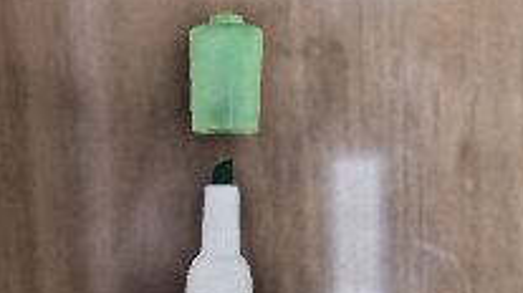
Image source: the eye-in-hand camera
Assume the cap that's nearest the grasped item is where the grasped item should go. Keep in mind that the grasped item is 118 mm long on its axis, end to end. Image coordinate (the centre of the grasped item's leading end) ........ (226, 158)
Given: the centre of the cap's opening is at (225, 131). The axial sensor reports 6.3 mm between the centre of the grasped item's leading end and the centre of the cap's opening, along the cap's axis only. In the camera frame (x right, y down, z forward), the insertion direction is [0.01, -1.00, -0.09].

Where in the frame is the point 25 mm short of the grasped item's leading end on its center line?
(223, 261)
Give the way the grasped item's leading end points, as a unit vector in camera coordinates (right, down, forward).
[0.03, -1.00, -0.08]
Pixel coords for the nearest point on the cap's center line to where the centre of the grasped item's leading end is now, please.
(224, 158)
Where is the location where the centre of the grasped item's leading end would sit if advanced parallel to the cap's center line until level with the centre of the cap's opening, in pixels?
(226, 132)
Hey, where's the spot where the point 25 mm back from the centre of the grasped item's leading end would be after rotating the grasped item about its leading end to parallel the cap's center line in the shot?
(224, 260)
